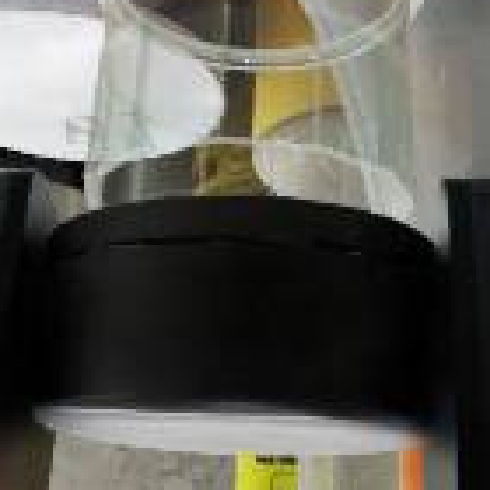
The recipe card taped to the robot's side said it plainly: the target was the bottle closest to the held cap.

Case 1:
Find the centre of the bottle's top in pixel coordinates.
(246, 206)

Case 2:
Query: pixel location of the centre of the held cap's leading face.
(242, 260)

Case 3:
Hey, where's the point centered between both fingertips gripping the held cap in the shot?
(242, 216)

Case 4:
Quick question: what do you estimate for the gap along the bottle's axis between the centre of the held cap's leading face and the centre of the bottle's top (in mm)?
5.8 mm

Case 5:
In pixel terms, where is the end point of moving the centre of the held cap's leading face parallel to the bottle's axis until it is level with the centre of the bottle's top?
(245, 206)

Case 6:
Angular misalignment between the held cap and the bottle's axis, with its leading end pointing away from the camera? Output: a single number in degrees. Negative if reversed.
-0.1
